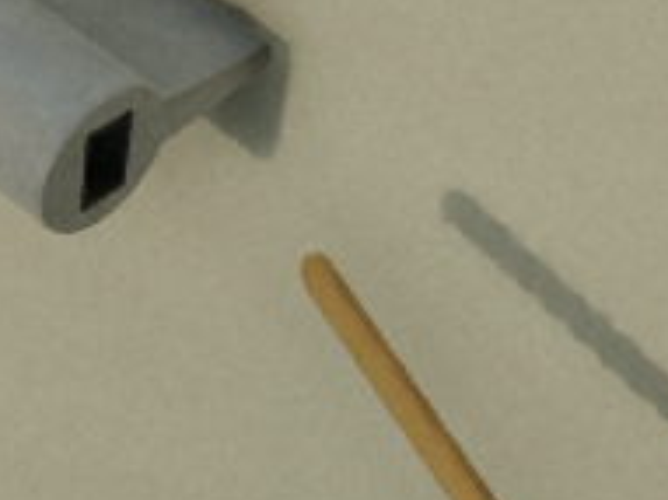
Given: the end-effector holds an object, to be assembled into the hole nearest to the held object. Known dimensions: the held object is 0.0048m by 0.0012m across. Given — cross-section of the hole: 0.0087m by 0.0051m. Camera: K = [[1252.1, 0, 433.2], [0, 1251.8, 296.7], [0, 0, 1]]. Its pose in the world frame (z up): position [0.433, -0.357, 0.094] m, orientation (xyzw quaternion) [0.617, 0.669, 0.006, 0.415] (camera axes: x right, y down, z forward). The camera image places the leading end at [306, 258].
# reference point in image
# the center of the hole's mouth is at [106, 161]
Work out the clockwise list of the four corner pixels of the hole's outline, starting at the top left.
[90, 140], [129, 117], [121, 181], [84, 205]

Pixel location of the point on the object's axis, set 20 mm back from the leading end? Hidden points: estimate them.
[425, 431]

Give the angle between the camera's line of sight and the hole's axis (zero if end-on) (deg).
62.4 degrees

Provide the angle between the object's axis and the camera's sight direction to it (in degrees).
66.5 degrees

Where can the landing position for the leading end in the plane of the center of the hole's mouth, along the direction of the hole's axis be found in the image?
[128, 129]

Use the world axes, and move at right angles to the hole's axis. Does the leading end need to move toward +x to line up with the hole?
yes

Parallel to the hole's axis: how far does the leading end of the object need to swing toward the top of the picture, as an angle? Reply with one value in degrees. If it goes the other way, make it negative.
-17.9

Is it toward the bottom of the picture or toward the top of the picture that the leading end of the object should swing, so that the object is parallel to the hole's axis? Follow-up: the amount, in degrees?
down, 17.9 degrees

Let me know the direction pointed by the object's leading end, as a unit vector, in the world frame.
[-0.51, -0.81, -0.31]

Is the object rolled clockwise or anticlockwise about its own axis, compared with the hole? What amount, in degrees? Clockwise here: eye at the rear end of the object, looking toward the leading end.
Can't tell exactly from this view: somewhere between 11.0 degrees clockwise and 21.0 degrees anticlockwise. I'd look again from closer, or from another side.

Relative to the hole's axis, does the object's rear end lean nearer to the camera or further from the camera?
nearer

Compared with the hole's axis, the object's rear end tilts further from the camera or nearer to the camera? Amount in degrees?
nearer, 6.4 degrees

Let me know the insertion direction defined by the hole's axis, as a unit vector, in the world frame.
[-0.43, -0.90, 0.00]

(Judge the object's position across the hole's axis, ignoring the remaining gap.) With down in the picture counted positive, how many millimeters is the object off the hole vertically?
-3.8 mm

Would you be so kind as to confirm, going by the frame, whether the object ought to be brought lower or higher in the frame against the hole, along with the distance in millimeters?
Lower, 3.8 mm

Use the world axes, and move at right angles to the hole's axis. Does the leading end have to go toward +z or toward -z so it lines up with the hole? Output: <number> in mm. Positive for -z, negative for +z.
-2.8
